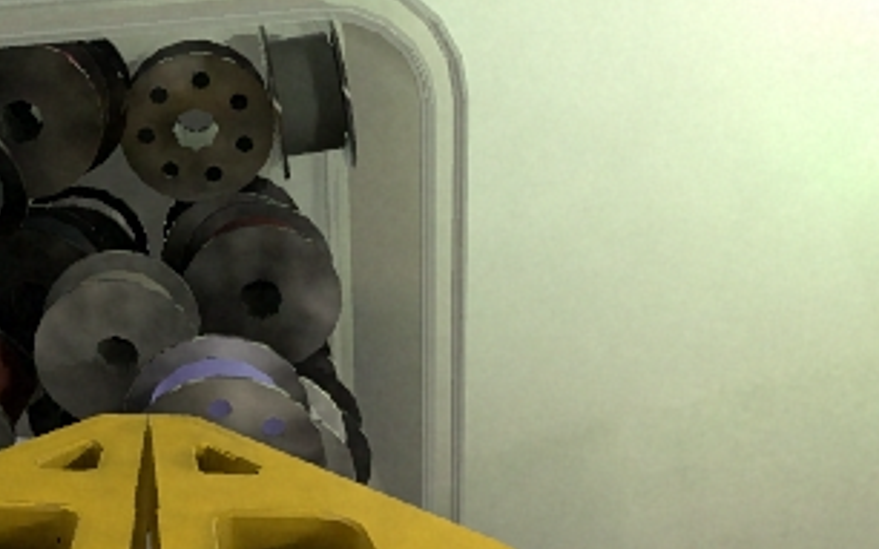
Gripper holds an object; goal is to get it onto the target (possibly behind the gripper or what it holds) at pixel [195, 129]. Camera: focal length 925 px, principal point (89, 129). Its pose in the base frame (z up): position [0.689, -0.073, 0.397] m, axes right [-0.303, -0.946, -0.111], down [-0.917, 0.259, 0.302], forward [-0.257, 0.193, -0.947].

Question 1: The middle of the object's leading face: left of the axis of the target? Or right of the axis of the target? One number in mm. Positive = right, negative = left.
1.8

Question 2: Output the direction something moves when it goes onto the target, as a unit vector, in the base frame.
[0.00, 0.00, -1.00]

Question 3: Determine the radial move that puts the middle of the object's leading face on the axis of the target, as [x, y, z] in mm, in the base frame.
[24.6, -4.5, 0.0]

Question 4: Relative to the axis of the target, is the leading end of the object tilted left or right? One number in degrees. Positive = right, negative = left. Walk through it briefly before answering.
Leading end at (216, 417)
10 mm back along its center line: (225, 474)
If it were straight, that would be at (218, 475)
The difference has a component of 7.0 px right
At about 9.88 px/mm, that's 7.0 / 9.88 = 0.7 mm
Its rear end leans asin(0.7 / 10) = 4° that way, so its leading end points left
Answer: -4

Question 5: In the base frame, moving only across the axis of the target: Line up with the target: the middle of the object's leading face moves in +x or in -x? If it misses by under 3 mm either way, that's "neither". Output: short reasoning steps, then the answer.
Move right ≈ -1.8 mm, along [-0.25, -0.97, 0.00]
Move away from the camera ≈ -24.9 mm, along [-0.97, 0.25, 0.00]
x: -1.8 × -0.25 + -24.9 × -0.97 = 24.6 mm
Answer: +x

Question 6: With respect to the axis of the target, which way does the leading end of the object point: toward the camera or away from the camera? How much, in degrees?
away, 1 degree

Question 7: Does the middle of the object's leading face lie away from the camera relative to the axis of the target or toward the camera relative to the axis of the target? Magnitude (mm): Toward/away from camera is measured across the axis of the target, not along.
away, 24.9 mm

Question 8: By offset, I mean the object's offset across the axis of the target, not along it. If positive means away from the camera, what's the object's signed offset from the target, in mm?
+24.9 mm

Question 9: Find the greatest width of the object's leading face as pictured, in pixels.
186 px

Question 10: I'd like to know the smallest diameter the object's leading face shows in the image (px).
160 px

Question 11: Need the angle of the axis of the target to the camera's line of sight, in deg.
18 degrees

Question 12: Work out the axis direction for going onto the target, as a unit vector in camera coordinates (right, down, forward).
[0.11, -0.30, 0.95]

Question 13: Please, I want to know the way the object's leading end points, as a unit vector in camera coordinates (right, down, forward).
[0.04, -0.29, 0.96]

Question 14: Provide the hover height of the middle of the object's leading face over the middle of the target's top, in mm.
28.7 mm

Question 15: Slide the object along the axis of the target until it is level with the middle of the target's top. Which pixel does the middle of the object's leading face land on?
(212, 296)

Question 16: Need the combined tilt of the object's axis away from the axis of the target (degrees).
4 degrees
